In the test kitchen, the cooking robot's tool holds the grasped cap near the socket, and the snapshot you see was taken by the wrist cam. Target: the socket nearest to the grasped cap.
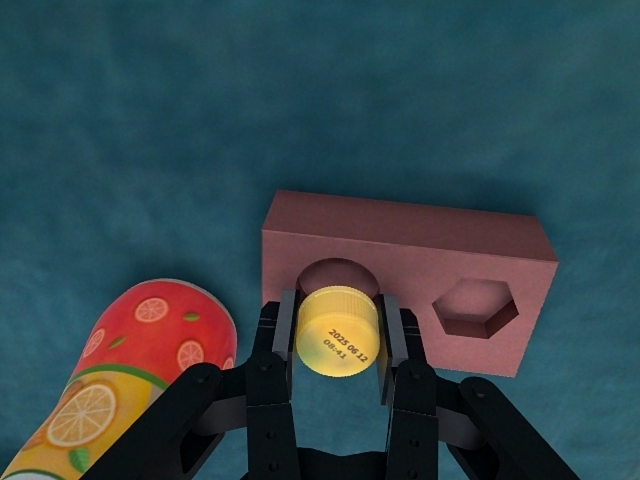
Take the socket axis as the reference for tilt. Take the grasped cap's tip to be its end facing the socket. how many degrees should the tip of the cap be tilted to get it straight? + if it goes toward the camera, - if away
+3°
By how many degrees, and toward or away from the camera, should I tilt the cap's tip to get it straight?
3 degrees, toward the camera.
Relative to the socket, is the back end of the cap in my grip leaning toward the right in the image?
Yes
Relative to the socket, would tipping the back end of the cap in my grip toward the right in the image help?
No
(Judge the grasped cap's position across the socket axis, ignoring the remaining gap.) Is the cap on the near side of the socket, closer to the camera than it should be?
No
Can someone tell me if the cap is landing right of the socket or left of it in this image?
It's landing right of it.
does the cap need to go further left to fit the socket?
yes
